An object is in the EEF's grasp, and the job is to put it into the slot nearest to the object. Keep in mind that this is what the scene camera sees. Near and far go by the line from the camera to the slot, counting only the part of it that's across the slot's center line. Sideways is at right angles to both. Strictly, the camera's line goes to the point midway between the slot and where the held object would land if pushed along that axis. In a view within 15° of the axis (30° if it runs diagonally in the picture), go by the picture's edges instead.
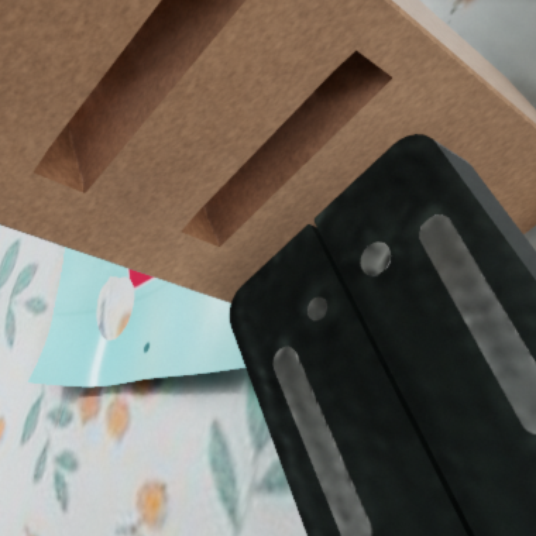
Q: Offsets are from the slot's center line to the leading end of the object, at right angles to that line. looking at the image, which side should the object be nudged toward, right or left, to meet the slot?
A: left

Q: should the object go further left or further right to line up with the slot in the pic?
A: further left
